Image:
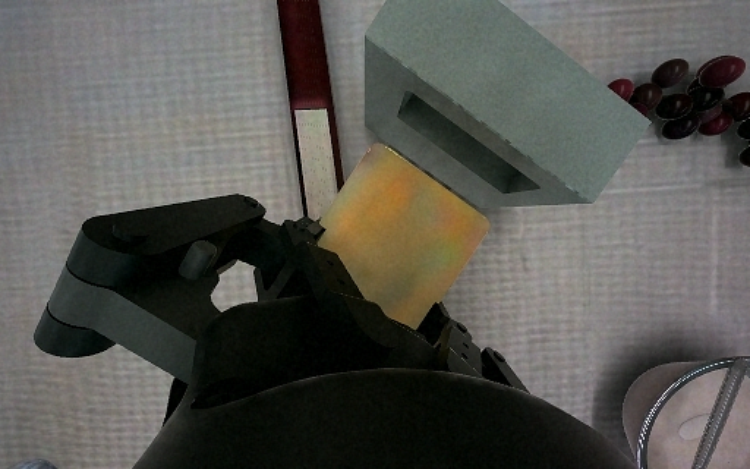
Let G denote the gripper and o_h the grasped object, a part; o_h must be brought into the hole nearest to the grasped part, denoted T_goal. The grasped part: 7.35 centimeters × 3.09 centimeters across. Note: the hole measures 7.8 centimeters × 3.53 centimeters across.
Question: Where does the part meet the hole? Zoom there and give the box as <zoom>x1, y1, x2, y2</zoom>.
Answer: <zoom>300, 50, 610, 360</zoom>
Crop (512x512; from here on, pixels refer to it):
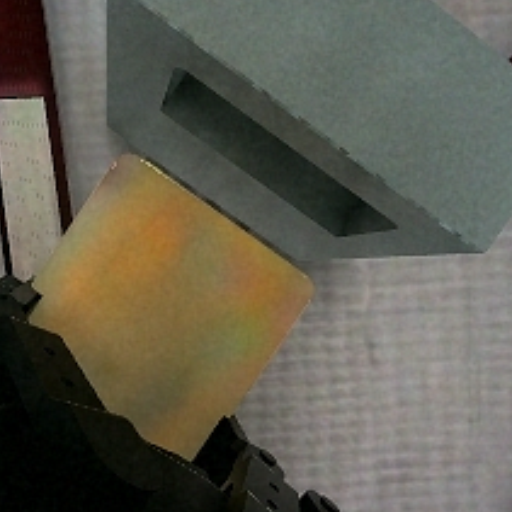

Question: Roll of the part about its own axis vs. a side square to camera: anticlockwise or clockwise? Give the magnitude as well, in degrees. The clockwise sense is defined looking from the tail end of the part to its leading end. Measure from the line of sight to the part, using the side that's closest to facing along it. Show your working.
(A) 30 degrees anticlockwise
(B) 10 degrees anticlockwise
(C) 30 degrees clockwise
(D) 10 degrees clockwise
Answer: Across its leading end, its midline runs from [122, 156] to [300, 283]
Square to the camera, that would run from [122, 161] to [308, 283]
So it's rolled about 10° clockwise
Final answer: D

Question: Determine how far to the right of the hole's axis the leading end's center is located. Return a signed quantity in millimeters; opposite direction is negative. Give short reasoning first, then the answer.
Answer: Leading end at [213, 221], hole at [268, 163]
Gap along the axis ≈ 23.3 mm
Pushed straight in, it lands at [254, 162]
Its miss has a component of 12.0 px to the left
Scale that way ≈ 3.12 px/mm
Offset = 12.0 / 3.12 = 3.8 mm
Final answer: -3.8

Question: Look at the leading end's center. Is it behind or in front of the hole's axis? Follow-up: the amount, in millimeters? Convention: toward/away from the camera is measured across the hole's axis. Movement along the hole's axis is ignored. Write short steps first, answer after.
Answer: Leading end at [213, 221], hole at [268, 163]
Gap along the axis ≈ 23.3 mm
Pushed straight in, it lands at [254, 162]
Its miss has a component of 6.1 px away from the viewer
Scale that way ≈ 1.24 px/mm
Offset = 6.1 / 1.24 = 4.9 mm
Final answer: 4.9 mm behind

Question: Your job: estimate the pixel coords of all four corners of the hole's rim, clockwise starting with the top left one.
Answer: [175, 63], [402, 228], [336, 237], [159, 110]

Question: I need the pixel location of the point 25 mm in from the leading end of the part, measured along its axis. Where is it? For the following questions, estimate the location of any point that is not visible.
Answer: [171, 284]

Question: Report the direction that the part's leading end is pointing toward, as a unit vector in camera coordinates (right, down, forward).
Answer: [0.56, -0.83, -0.03]

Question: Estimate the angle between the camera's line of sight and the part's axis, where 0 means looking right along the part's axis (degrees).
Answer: 77

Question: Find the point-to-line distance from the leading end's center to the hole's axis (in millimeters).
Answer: 6.3
